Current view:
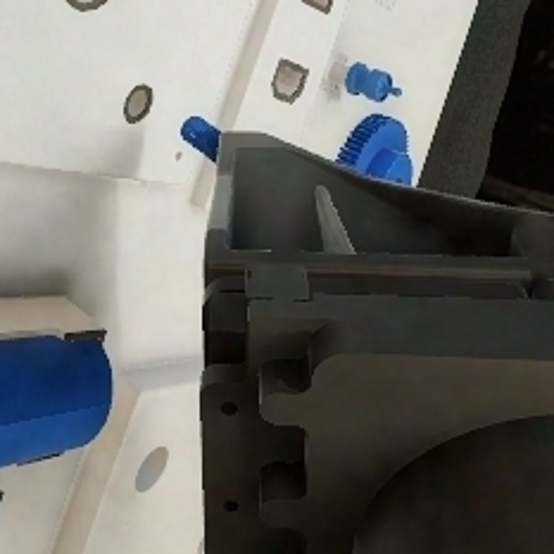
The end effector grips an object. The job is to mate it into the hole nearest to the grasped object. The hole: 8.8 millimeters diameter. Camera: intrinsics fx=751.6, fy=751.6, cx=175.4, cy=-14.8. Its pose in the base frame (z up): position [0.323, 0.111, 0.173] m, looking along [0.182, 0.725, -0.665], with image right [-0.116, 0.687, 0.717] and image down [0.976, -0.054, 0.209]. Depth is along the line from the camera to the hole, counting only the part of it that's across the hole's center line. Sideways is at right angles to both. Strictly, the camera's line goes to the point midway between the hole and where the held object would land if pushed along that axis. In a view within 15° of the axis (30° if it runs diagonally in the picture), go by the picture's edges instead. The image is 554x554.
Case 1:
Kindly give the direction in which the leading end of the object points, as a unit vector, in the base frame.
[-0.05, 0.20, -0.98]
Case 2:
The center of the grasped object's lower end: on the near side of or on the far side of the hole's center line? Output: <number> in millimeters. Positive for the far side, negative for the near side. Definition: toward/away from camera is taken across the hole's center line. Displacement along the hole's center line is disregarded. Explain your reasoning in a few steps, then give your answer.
Leading end at (191, 128), hole at (138, 103)
Gap along the axis ≈ 22.7 mm
Pushed straight in, it lands at (138, 103)
Its miss has a component of 0.3 px to the far side
Scale that way ≈ 2.1 px/mm
Offset = 0.3 / 2.1 = 0.1 mm
=> 0.1
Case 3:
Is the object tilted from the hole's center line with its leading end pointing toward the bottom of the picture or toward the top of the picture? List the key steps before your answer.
Leading end at (191, 128)
10 mm back along its center line: (212, 142)
If it were straight, that would be at (217, 139)
The difference has a component of 4.9 px toward the bottom of the picture
At about 3.58 px/mm, that's 4.9 / 3.58 = 1.4 mm
Its rear end leans asin(1.4 / 10) = 8° that way, so its leading end points toward the top of the picture
=> up
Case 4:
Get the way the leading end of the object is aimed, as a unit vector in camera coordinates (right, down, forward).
[-0.56, -0.27, 0.79]
